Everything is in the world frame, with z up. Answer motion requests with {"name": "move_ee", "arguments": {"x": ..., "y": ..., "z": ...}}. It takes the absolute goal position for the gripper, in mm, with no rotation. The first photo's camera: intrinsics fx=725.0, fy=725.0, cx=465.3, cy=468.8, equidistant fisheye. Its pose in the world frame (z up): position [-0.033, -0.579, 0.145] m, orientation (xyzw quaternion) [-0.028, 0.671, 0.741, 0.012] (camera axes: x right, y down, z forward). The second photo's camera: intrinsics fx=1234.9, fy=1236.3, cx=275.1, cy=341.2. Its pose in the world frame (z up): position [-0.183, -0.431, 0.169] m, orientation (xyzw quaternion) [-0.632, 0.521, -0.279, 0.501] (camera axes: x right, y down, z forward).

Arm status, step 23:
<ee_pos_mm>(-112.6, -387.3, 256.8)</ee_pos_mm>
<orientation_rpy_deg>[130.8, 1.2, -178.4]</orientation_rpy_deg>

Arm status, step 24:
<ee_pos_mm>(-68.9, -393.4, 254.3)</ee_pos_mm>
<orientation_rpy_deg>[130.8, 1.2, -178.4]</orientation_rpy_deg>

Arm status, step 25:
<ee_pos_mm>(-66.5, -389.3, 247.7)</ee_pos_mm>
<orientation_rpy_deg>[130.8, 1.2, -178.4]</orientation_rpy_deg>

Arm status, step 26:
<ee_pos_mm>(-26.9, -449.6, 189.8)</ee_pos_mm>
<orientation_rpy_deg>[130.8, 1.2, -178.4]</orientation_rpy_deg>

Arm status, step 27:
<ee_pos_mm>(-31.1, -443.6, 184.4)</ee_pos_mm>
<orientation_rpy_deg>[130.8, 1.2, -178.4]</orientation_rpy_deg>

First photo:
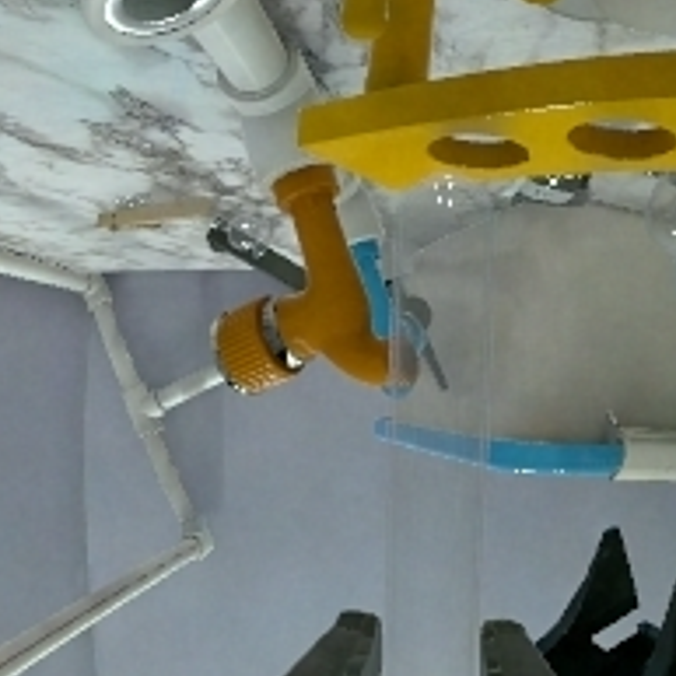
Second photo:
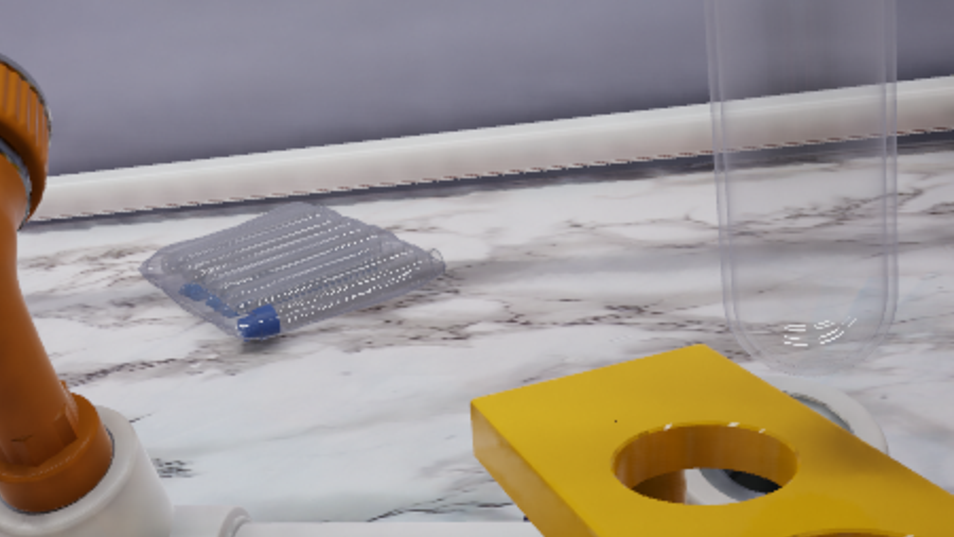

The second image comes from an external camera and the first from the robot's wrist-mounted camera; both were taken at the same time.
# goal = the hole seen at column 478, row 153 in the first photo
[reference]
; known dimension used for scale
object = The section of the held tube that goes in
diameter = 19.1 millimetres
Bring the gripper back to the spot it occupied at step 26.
{"name": "move_ee", "arguments": {"x": -26.9, "y": -449.6, "z": 189.8}}

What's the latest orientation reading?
[130.8, 1.2, -178.4]
